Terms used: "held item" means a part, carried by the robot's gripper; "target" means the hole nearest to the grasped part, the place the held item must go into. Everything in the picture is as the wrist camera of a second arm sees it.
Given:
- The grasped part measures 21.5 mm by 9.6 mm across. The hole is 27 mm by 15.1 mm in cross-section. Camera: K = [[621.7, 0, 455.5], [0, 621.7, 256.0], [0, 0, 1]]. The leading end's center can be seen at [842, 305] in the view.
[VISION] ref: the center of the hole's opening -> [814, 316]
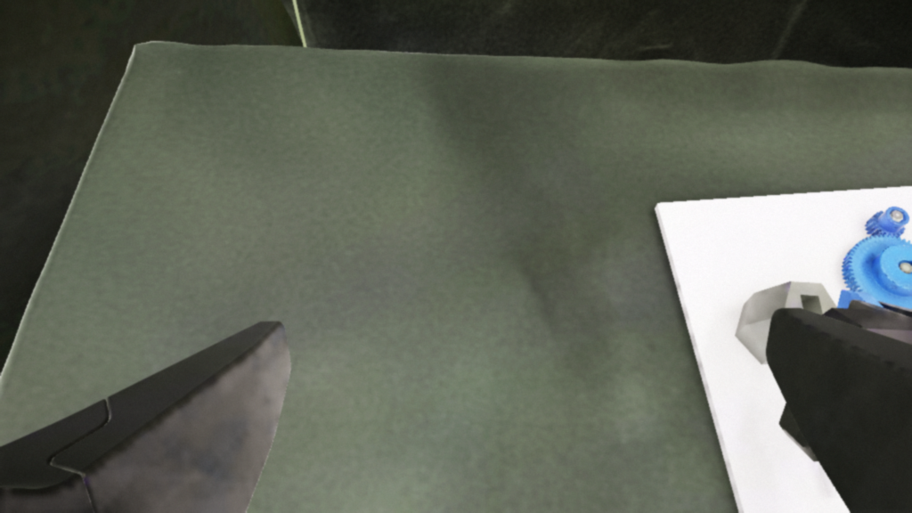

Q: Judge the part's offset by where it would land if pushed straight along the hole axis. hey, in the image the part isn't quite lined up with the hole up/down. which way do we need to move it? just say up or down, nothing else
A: down
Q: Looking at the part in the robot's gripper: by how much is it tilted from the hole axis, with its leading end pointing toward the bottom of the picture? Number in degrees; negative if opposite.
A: -28
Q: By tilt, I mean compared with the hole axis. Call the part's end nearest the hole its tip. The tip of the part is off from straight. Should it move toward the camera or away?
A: toward
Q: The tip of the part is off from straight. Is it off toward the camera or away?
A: away
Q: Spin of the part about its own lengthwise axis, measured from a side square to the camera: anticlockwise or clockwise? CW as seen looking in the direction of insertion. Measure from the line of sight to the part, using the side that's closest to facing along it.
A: anticlockwise
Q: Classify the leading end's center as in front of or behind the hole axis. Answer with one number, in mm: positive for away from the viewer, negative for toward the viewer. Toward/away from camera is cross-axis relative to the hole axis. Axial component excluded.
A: 1
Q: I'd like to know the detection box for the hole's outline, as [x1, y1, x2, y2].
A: [800, 294, 828, 339]
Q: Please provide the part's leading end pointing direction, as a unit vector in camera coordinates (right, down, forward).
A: [-0.17, -0.22, 0.96]
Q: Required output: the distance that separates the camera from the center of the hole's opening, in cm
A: 43.4 cm
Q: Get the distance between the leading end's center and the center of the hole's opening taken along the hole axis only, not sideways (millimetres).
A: 19
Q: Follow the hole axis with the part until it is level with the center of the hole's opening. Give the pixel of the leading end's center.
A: [814, 312]
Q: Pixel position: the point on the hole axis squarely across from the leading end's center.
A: [842, 309]
